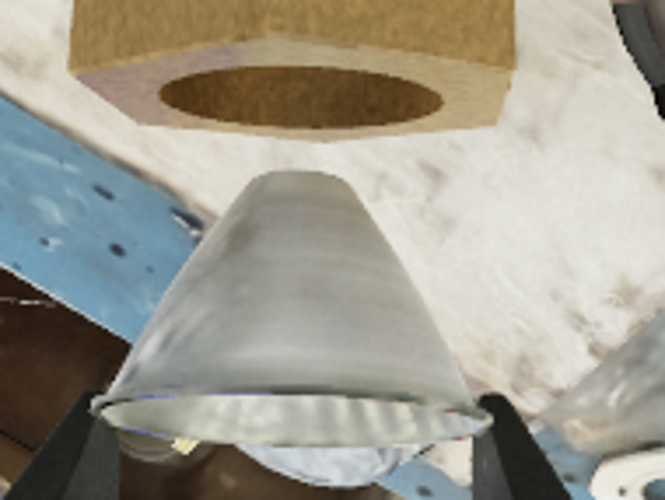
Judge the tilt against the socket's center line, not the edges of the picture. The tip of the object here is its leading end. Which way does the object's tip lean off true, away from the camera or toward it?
Away
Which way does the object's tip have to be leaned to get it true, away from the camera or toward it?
Toward
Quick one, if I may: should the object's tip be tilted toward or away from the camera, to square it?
Toward
